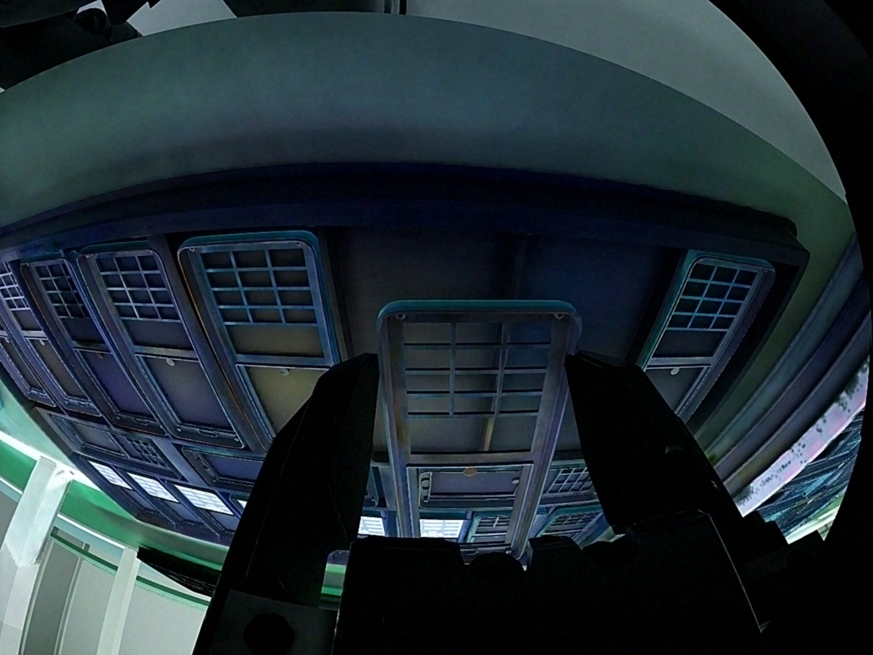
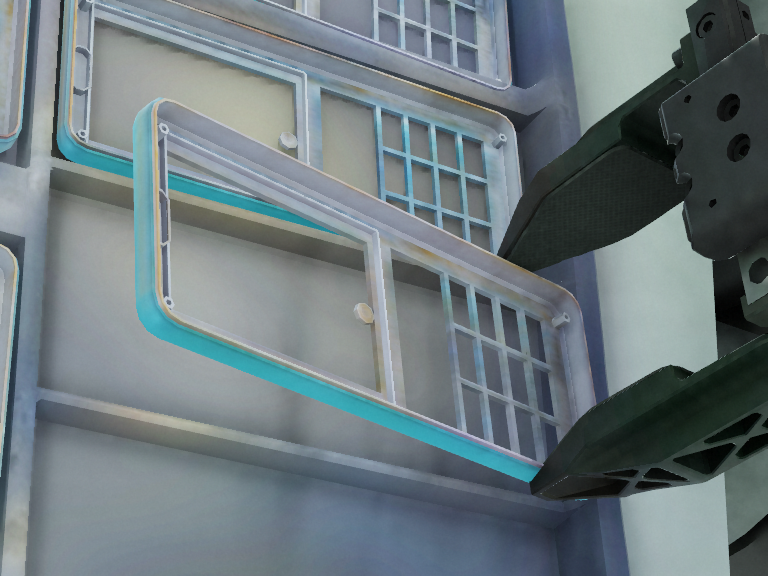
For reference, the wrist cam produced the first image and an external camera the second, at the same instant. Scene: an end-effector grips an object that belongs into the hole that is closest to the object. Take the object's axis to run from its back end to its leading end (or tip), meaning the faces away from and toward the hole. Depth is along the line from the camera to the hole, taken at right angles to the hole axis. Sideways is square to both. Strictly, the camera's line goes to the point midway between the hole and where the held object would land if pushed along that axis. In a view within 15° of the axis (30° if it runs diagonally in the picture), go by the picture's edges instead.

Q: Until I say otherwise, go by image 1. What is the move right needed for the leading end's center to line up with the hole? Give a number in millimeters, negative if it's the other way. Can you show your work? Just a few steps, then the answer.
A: Leading end at x=470, y=464, hole at x=424, y=380
Gap along the axis ≈ 34.9 mm
Pushed straight in, it lands at x=464, y=392
Its miss has a component of 40.2 px right
Scale that way ≈ 2.42 px/mm
Offset = 40.2 / 2.42 = 16.6 mm
=> -16.6
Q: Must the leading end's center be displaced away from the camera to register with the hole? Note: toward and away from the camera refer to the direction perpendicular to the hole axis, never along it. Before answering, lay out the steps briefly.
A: Image 1: leading end at x=470, y=464, hole at x=424, y=380
Image 2: leading end at x=369, y=319, hole at x=320, y=339
Let g be the gap along the axis, d the offset away from image 1's camera, and s the offset to the right in image 1
s ≈ 16.6 mm
In image 1 it looks 30.8 mm out along the axis: 0.74 g + 0.67 d - 0.05 s = 30.8
In image 2 it looks 10.6 mm out along the axis: 0.68 g - 0.48 d - 0.55 s = 10.6
Solving: g = 35.0 mm, d = 8.5 mm
=> no
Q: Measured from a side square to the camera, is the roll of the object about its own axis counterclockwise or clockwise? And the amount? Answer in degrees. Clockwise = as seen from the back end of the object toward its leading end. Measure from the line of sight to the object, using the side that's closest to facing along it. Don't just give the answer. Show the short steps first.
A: Across its leading end, its midline runs from x=394, y=464 to x=543, y=461
Square to the camera, that would run from x=395, y=470 to x=544, y=455
So it's rolled about 6° clockwise
=> clockwise, 6°
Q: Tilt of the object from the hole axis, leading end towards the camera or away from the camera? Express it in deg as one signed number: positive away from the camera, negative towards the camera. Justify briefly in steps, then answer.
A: If it were straight, the object would be seen about 61° from end-on
It's seen about 48° from end-on
Its back end leans 61 - 48 = 13° towards the camera, so its leading end points away from the camera
=> +13
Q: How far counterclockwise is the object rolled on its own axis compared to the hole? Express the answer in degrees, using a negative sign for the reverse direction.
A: +1
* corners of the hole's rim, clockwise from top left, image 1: x=321, y=219, x=522, y=218, x=481, y=464, x=371, y=464
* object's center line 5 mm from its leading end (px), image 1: x=471, y=475
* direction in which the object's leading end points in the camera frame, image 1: [0.00, -0.45, 0.89]
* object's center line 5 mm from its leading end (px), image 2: x=385, y=308
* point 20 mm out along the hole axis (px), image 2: x=362, y=296
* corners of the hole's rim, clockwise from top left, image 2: x=44, y=161, x=551, y=300, x=579, y=506, x=37, y=386
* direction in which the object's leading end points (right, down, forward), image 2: [-0.68, 0.45, 0.58]
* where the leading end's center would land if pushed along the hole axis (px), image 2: x=294, y=394
